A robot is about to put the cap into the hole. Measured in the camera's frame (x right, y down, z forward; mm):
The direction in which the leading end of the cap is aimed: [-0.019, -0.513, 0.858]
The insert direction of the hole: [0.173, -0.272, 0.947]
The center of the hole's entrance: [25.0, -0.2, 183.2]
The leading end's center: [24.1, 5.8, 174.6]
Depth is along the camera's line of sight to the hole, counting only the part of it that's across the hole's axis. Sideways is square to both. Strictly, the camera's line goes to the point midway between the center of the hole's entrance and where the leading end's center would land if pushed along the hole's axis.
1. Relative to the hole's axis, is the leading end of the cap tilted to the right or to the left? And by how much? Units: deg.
12 degrees left

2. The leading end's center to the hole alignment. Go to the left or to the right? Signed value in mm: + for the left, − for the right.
+1.1

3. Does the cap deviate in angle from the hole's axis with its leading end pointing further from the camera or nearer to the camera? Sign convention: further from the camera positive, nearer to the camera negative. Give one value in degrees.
-14

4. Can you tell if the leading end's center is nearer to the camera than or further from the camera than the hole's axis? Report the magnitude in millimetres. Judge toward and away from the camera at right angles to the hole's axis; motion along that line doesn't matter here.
3.3 mm further
